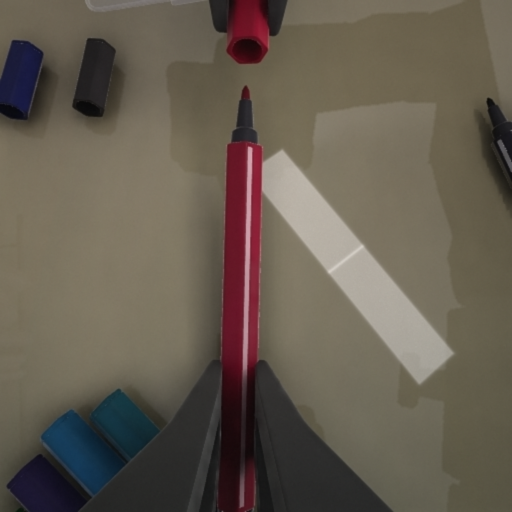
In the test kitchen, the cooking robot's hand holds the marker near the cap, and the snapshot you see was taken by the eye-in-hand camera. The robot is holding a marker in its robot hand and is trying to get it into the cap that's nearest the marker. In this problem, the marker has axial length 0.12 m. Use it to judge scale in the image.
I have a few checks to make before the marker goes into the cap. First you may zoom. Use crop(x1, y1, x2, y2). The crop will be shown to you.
crop(150, 0, 370, 220)
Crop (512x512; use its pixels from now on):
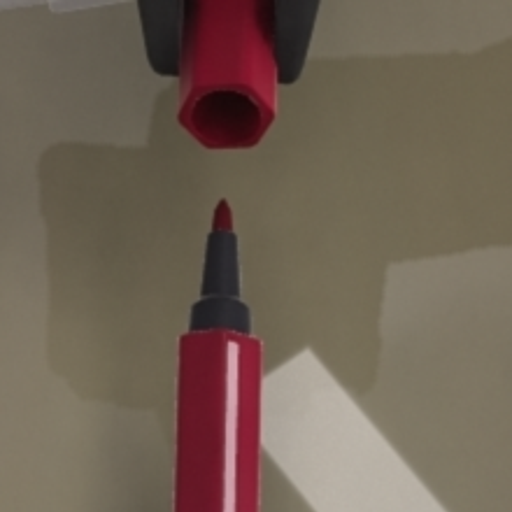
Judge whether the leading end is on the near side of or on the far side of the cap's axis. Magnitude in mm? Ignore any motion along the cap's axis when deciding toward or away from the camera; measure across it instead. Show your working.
Leading end at [223, 198], cap at [226, 118]
Gap along the axis ≈ 7.7 mm
Pushed straight in, it lands at [225, 142]
Its miss has a component of 24.1 px to the far side
Scale that way ≈ 6.21 px/mm
Offset = 24.1 / 6.21 = 3.9 mm
=> far side, 3.9 mm
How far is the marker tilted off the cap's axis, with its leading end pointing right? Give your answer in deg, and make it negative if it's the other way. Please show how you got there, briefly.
Leading end at [223, 198]
30 mm back along its center line: [217, 447]
If it were straight, that would be at [213, 432]
The difference has a component of 5.0 px right
At about 8.68 px/mm, that's 5.0 / 8.68 = 0.6 mm
Its back end leans asin(0.6 / 30) = 1° that way, so its leading end points left
=> -1
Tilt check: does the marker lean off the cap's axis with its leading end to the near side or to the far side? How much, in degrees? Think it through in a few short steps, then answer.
Leading end at [223, 198]
30 mm back along its center line: [217, 447]
If it were straight, that would be at [213, 432]
The difference has a component of 19.4 px to the far side
At about 3.42 px/mm, that's 19.4 / 3.42 = 5.7 mm
Its back end leans asin(5.7 / 30) = 11° that way, so its leading end points to the near side
=> near side, 11 deg
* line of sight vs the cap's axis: 48 deg
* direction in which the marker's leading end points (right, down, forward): [0.02, -1.00, 0.03]
